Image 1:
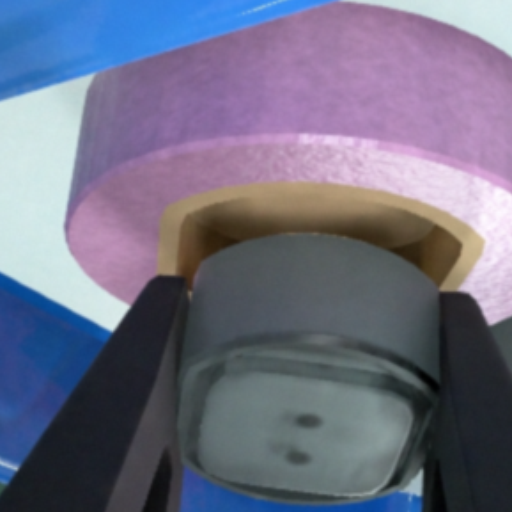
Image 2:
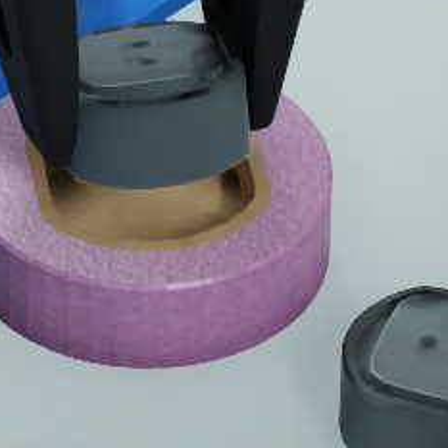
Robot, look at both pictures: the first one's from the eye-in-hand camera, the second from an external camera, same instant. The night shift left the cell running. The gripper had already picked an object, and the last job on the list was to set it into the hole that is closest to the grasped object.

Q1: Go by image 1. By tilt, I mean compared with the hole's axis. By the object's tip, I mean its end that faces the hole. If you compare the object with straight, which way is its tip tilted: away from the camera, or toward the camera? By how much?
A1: Away from the camera, 17 degrees
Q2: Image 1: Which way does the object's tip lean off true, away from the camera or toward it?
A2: Away
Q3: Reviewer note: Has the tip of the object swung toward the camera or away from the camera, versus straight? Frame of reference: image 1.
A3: The tip has swung 17° away from the camera.
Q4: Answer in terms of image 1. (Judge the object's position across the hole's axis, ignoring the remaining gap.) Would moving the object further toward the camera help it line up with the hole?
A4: Yes
